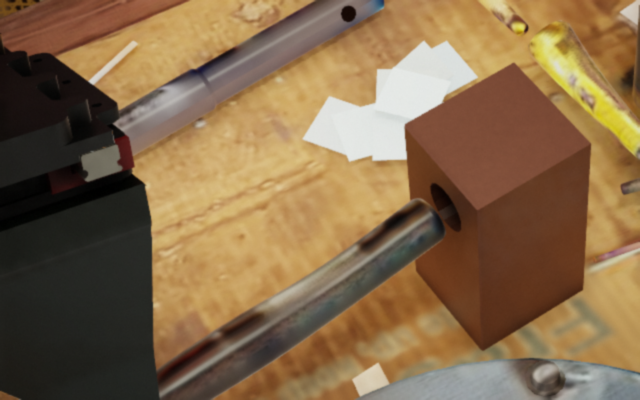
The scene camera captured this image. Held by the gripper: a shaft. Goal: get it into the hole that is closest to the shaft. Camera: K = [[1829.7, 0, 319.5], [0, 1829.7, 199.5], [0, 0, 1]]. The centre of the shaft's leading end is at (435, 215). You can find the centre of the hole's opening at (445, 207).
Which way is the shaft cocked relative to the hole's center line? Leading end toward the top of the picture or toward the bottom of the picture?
Up

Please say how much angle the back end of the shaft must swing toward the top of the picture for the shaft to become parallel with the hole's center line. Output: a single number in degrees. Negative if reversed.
3
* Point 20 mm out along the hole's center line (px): (385, 242)
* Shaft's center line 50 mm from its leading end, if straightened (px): (282, 304)

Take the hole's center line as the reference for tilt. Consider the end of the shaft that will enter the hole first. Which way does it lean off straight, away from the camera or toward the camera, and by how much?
Away from the camera, 2°

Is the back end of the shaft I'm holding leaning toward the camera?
Yes.
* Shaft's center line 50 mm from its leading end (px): (289, 312)
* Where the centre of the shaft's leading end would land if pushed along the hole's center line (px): (445, 208)
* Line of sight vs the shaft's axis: 71°
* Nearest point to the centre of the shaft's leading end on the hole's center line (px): (434, 214)
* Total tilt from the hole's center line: 4°
